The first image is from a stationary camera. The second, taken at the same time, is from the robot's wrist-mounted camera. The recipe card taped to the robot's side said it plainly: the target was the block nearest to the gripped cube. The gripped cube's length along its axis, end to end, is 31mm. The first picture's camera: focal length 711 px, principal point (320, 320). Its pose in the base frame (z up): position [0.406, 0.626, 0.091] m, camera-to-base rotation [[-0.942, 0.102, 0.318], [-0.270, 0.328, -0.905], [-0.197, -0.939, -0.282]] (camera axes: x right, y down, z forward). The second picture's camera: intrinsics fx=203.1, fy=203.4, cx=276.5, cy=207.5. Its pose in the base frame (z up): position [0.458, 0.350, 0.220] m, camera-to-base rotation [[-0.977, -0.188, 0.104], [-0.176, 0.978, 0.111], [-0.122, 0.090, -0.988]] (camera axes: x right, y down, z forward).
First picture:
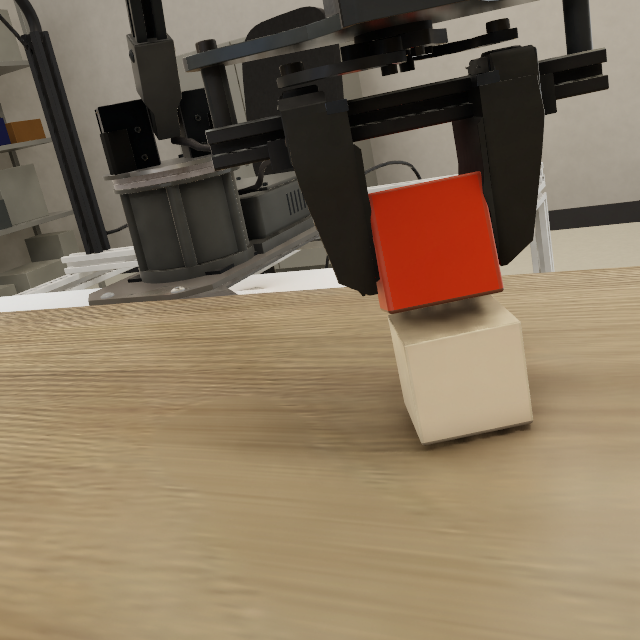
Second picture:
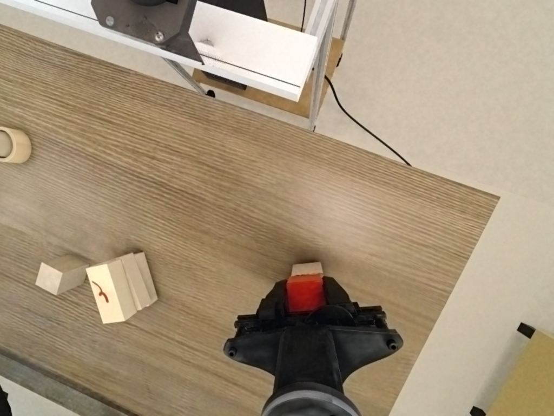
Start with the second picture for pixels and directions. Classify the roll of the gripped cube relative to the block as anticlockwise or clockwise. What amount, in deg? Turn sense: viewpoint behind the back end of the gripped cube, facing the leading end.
1 degree clockwise

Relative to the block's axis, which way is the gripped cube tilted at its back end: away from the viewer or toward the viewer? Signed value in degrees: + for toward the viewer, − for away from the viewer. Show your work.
If it were straight, the gripped cube would be seen about 27° from end-on
It's seen about 13° from end-on
Its back end leans 27 - 13 = 14° toward the viewer, so its leading end points away from the viewer
Answer: 14

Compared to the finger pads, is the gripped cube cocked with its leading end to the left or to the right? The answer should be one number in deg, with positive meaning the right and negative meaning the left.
0

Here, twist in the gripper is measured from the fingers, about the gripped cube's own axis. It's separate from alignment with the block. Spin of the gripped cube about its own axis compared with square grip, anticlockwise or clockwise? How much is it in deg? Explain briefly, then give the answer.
Across its leading end, its midline runs from (291, 292) to (322, 289)
Square in the fingers, that would run from (291, 292) to (322, 289)
So it's rolled about 0°
Answer: 0 degrees
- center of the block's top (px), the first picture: (449, 317)
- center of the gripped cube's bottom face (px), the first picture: (438, 302)
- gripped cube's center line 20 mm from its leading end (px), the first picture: (424, 228)
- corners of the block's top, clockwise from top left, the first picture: (386, 314), (490, 293), (521, 320), (402, 345)
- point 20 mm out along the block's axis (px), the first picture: (438, 245)
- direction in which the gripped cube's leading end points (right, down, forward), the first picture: [0.20, 0.98, 0.04]
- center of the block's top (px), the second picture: (308, 288)
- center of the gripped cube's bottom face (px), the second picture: (306, 290)
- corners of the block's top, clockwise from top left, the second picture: (290, 275), (323, 272), (327, 301), (295, 303)
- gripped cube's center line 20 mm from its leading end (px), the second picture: (306, 296)
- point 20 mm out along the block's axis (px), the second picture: (309, 299)
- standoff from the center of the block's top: 4.8 mm
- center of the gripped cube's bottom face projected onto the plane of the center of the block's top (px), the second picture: (306, 288)
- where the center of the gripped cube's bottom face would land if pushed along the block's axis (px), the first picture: (441, 318)

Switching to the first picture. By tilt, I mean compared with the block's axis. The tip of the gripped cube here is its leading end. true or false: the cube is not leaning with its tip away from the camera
true

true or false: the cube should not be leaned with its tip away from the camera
false
